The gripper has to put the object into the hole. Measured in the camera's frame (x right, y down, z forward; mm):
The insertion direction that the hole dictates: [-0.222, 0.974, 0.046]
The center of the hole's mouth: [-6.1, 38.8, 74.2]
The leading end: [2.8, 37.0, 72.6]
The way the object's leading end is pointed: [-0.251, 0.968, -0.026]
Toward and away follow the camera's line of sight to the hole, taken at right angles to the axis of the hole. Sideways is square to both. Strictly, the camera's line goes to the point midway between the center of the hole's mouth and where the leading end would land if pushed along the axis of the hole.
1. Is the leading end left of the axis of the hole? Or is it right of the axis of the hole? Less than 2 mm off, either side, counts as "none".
right

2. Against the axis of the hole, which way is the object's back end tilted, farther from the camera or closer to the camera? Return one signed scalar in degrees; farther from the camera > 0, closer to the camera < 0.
4.2

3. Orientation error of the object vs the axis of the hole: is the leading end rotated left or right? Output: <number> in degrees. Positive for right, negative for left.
-1.3

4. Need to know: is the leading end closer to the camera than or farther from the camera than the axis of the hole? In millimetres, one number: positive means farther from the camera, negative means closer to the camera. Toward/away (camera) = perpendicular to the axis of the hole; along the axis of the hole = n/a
-1
